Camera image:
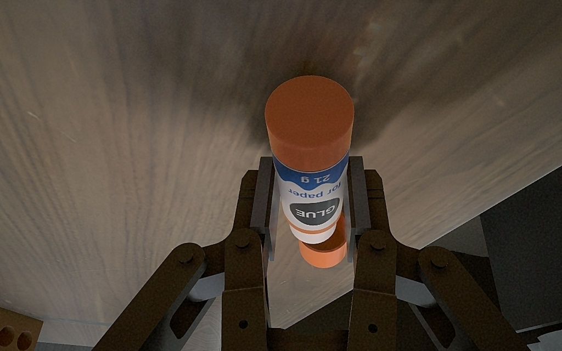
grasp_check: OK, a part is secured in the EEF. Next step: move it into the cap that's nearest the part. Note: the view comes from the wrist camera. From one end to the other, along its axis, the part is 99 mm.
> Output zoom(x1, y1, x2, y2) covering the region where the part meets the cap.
zoom(210, 100, 390, 280)
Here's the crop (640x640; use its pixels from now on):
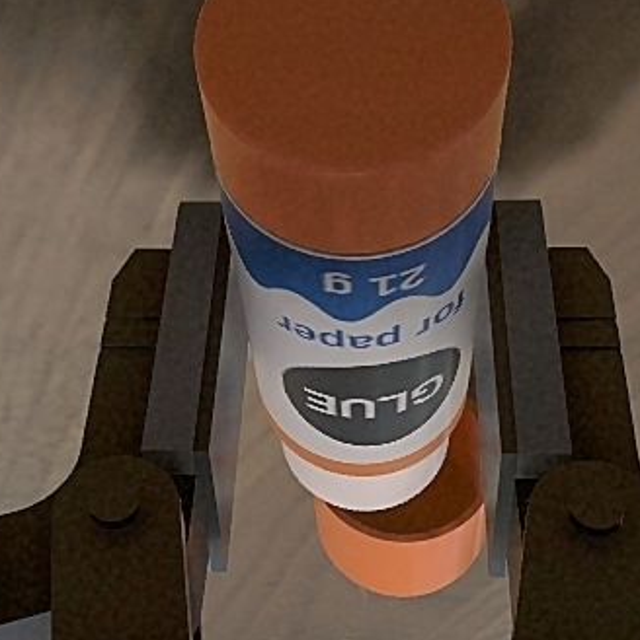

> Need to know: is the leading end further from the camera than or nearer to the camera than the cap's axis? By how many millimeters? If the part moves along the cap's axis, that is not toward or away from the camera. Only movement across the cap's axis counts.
1.9 mm further

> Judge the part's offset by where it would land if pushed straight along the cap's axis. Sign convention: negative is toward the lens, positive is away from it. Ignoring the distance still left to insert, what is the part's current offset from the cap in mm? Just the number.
1.9

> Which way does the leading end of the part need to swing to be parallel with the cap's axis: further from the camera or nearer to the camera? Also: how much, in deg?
5° nearer

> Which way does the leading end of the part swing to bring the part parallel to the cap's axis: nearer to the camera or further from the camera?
Nearer

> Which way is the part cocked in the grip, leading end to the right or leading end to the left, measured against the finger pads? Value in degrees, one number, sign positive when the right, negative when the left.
0

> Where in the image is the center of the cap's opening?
(402,454)

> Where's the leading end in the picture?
(364,430)

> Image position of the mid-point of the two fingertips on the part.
(358,294)

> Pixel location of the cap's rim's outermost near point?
(403,534)

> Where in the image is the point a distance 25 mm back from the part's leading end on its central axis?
(362,364)

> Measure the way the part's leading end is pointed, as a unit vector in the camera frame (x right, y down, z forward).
[0.08, 0.45, 0.89]

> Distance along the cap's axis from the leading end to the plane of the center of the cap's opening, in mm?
4.2 mm

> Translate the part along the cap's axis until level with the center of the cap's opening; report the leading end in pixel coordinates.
(364,442)

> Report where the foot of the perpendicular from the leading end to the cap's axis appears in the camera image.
(403,442)
